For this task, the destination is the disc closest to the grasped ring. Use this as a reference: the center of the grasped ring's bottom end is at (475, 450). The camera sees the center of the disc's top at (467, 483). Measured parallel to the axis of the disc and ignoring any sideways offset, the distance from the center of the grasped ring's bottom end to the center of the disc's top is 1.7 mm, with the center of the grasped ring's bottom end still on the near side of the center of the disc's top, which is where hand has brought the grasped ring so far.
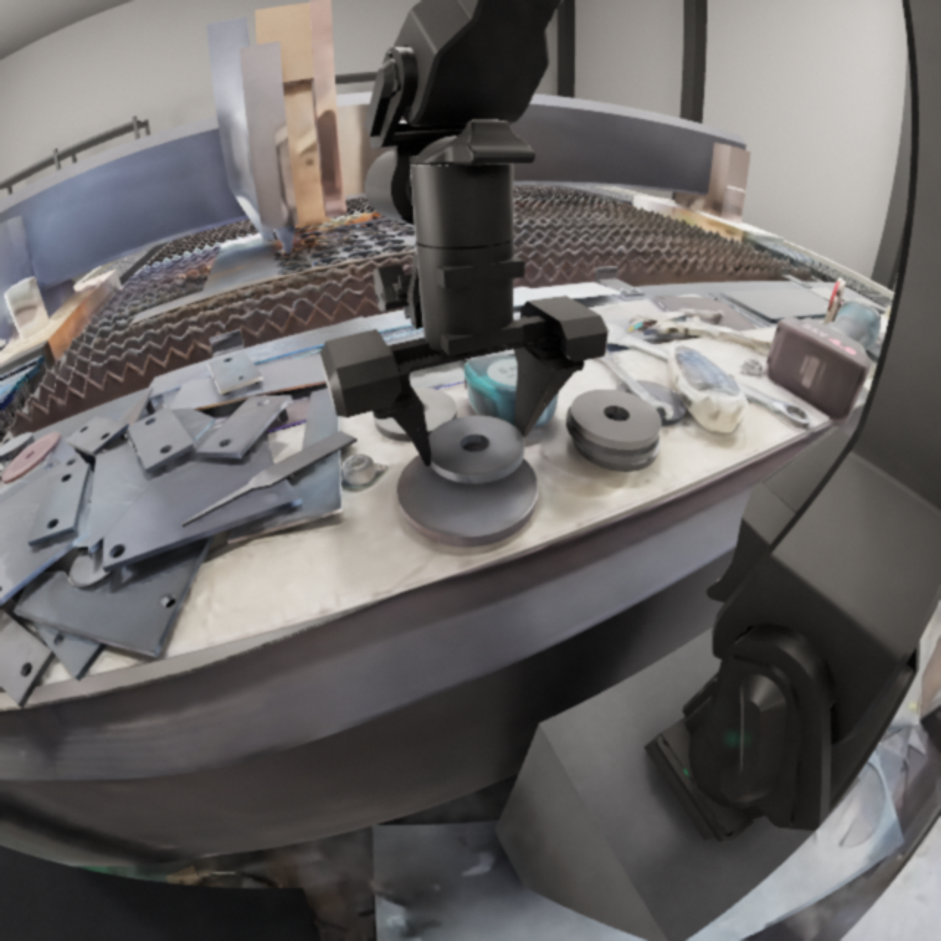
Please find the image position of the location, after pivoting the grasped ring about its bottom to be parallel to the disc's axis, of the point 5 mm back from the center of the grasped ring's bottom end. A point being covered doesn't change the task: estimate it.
(475, 445)
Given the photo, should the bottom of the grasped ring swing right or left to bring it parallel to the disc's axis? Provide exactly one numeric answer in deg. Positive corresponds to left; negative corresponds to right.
1
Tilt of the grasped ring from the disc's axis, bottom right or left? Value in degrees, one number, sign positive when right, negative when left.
1
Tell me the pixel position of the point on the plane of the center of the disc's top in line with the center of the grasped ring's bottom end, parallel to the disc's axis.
(475, 452)
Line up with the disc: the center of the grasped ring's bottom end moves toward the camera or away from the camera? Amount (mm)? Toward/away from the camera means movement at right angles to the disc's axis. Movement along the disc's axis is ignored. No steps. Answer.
toward, 34 mm
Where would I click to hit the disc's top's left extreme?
(396, 484)
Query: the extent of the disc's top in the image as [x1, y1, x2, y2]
[397, 440, 538, 536]
